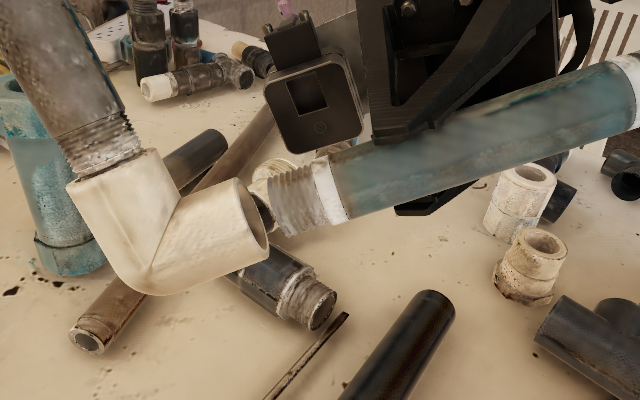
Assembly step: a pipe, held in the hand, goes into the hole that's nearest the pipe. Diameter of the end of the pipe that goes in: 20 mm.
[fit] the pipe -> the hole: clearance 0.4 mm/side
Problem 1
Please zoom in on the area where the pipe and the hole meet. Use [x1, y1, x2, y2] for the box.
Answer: [150, 20, 440, 310]
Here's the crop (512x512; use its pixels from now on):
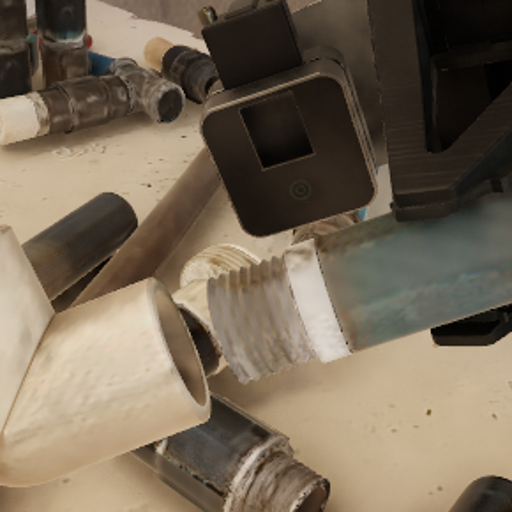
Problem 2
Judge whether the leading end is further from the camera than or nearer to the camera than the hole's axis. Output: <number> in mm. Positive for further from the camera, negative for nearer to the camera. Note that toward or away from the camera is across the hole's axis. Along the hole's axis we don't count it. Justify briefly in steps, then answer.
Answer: Leading end at (227, 330), hole at (181, 348)
Gap along the axis ≈ 8.7 mm
Pushed straight in, it lands at (181, 348)
Its miss has a component of 0.1 px nearer to the camera
Scale that way ≈ 1.09 px/mm
Offset = 0.1 / 1.09 = 0.1 mm
=> -0.1
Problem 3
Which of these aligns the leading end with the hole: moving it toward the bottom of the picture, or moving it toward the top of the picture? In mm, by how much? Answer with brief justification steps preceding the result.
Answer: Leading end at (227, 330), hole at (181, 348)
Gap along the axis ≈ 8.7 mm
Pushed straight in, it lands at (181, 348)
Its miss has a component of 0.1 px toward the bottom of the picture
Scale that way ≈ 5.64 px/mm
Offset = 0.1 / 5.64 = 0.0 mm
=> 0.0 mm
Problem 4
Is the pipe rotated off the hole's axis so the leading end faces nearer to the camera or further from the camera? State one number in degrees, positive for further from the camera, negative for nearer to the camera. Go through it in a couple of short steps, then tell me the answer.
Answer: If it were straight, the pipe would be seen about 82° from end-on
It's seen about 78° from end-on
Its back end leans 82 - 78 = 4° nearer to the camera, so its leading end points further from the camera
=> +4
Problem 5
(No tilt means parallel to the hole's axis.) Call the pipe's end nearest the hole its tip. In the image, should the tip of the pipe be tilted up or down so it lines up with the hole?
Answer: down
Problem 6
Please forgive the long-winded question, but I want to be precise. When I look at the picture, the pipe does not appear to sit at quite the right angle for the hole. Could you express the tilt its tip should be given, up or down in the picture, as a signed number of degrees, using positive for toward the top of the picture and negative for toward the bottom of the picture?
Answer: -3°
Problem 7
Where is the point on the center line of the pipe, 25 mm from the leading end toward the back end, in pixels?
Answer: (361, 286)
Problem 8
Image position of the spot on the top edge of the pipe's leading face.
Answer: (209, 277)
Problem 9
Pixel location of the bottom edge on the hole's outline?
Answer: (203, 404)
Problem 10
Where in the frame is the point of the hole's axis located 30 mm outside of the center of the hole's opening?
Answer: (339, 287)
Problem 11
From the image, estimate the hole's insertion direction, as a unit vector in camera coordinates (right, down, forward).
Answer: [-0.93, 0.36, 0.04]
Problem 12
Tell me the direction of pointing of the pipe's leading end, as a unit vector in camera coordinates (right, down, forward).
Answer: [-0.94, 0.31, 0.12]
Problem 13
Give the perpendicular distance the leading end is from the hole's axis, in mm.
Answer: 0.1
